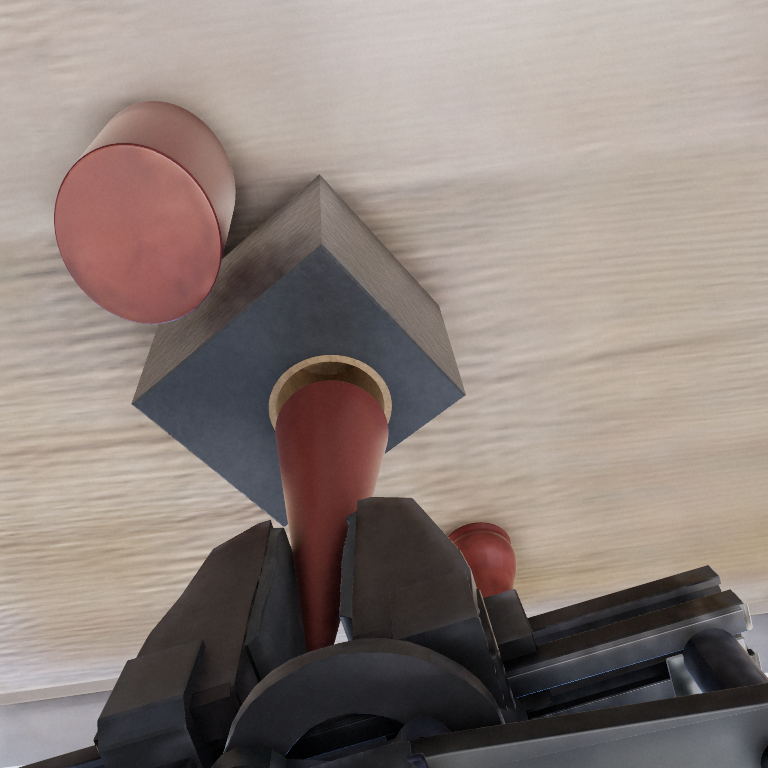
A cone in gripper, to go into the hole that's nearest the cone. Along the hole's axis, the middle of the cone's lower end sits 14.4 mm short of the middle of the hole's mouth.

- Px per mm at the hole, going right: 4.2
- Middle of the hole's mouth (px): (330, 408)
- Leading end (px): (332, 432)
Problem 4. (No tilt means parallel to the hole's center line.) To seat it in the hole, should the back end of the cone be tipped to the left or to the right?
right
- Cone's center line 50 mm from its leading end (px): (324, 555)
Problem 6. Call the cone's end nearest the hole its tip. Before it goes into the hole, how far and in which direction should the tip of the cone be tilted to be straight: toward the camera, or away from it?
11° toward the camera
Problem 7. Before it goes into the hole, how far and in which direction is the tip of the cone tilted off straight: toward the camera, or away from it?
11° away from the camera
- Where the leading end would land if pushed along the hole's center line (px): (330, 397)
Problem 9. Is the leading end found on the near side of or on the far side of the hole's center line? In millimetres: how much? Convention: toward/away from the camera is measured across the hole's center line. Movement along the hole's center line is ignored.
Near side, 3.0 mm
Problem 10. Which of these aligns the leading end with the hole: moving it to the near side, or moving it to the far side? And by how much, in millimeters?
Far side, 3.0 mm
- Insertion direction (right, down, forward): [-0.08, -0.51, 0.85]
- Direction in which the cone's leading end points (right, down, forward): [-0.03, -0.35, 0.94]
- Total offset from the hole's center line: 3.0 mm
